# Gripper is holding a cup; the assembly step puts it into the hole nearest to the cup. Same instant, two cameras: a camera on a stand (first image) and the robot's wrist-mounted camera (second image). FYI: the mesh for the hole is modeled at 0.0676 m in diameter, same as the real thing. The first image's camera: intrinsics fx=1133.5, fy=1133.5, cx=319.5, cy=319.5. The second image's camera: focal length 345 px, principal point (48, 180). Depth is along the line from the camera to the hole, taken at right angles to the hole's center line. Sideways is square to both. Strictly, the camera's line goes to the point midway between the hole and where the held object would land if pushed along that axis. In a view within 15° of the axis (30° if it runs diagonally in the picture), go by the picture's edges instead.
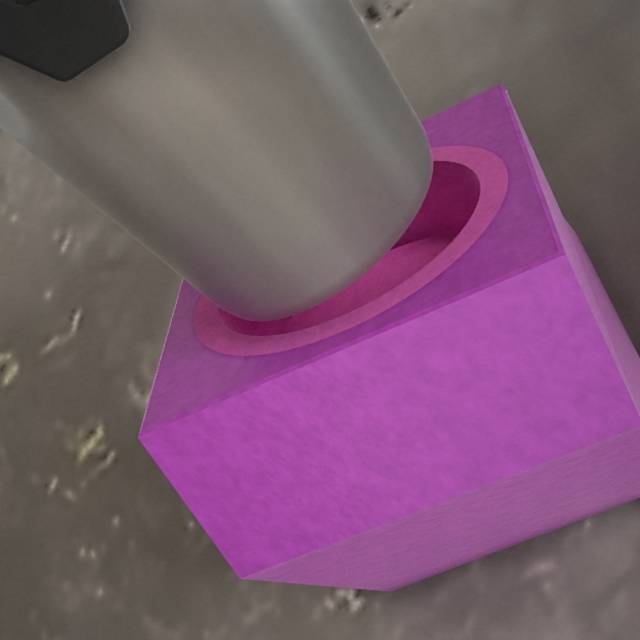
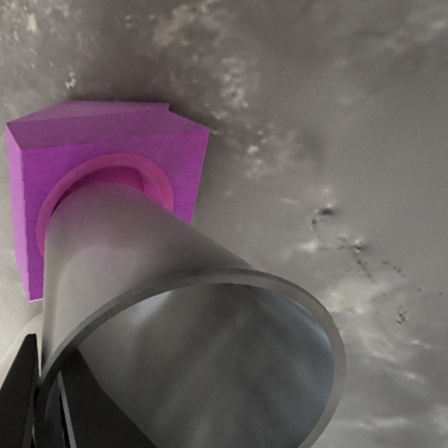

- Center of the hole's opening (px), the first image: (345, 243)
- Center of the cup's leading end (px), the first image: (324, 223)
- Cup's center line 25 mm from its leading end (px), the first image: (257, 144)
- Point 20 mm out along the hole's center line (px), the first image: (305, 171)
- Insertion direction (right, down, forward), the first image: [0.46, 0.78, 0.43]
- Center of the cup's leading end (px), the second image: (101, 234)
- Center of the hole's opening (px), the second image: (107, 222)
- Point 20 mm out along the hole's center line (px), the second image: (124, 243)
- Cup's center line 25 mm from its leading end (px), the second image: (114, 259)
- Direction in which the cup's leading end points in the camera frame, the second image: [-0.09, -0.31, 0.95]
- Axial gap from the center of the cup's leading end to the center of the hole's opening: 10 mm
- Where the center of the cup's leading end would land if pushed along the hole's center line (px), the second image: (94, 224)
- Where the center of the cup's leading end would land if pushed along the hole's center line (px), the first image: (344, 258)
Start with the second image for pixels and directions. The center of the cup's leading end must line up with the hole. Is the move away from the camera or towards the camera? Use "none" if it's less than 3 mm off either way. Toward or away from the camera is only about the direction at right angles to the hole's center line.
Away
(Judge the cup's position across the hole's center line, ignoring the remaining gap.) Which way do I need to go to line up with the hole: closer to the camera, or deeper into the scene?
Deeper into the scene.
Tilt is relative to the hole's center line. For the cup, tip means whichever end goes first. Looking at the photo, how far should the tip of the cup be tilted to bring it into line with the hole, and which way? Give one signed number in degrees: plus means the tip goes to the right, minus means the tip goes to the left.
-4°
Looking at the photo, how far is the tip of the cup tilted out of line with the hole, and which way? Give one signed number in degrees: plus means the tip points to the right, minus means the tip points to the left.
4°
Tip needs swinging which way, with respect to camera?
Toward the camera.
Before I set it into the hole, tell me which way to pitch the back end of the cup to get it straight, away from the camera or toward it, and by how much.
Away from the camera by 12°
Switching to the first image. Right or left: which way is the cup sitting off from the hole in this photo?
left
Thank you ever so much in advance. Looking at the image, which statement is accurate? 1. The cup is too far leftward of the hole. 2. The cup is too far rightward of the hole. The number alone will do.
1
